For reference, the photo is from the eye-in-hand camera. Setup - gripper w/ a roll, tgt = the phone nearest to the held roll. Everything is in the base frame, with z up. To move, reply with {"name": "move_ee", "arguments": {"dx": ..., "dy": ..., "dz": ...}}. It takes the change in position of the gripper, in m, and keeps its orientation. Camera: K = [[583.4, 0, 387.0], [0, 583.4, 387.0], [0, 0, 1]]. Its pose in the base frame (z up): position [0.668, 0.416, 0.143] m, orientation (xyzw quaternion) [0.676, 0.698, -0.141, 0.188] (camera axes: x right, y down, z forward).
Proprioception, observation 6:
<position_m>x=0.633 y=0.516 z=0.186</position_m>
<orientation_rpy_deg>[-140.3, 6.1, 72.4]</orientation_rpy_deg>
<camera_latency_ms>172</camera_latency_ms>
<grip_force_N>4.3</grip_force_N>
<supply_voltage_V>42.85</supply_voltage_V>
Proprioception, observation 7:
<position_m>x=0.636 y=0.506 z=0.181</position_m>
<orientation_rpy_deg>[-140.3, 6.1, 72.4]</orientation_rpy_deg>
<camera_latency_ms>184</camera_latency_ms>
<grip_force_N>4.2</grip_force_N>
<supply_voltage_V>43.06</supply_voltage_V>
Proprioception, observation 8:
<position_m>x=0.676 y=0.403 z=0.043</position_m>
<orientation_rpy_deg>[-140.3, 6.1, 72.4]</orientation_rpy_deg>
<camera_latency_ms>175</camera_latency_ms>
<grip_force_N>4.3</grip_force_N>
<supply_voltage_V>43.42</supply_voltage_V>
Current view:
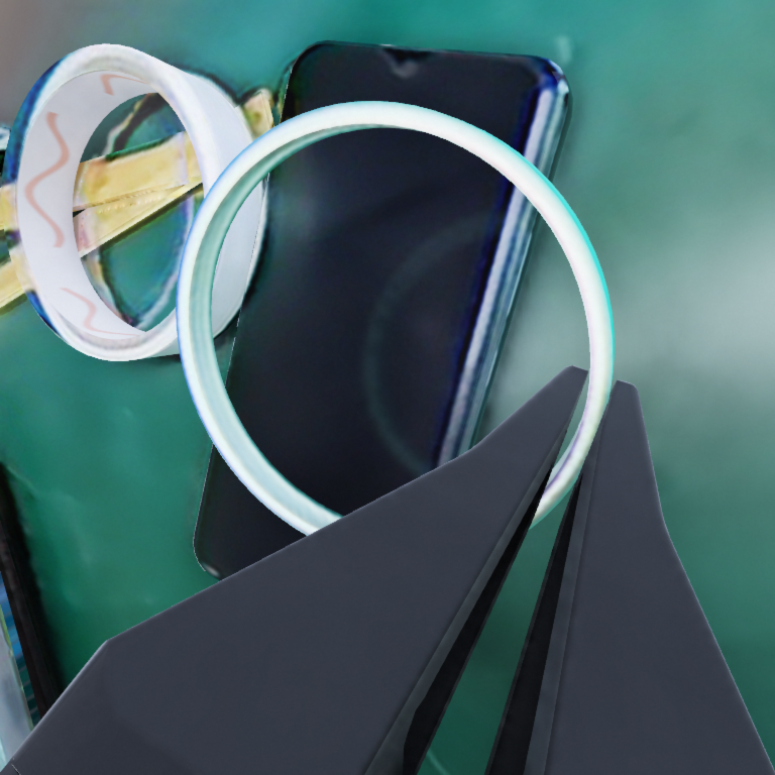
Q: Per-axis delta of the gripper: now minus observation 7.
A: x=0.040 y=-0.103 z=-0.138

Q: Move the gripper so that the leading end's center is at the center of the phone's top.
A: {"name": "move_ee", "arguments": {"dx": 0.003, "dy": -0.028, "dz": -0.034}}
